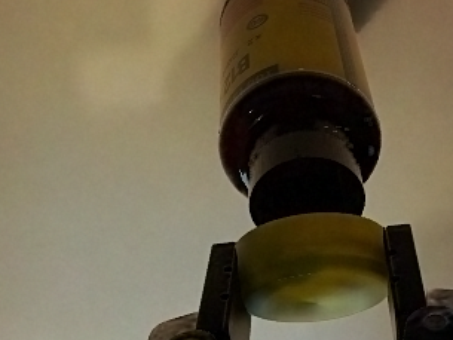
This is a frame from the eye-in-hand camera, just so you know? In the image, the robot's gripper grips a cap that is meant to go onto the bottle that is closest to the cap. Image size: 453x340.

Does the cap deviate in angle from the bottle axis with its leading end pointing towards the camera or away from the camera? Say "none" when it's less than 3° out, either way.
Towards

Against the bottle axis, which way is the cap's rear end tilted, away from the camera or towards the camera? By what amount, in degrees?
22.6° away

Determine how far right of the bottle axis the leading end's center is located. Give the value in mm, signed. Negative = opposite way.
-0.4

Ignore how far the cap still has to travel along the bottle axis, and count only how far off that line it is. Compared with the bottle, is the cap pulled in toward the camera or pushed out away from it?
Pulled in

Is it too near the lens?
Yes
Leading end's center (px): (310, 247)
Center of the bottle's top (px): (307, 204)
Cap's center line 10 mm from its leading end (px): (314, 283)
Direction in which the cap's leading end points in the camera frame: [-0.10, -0.93, 0.36]
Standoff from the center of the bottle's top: 19.1 mm
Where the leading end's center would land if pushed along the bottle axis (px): (305, 199)
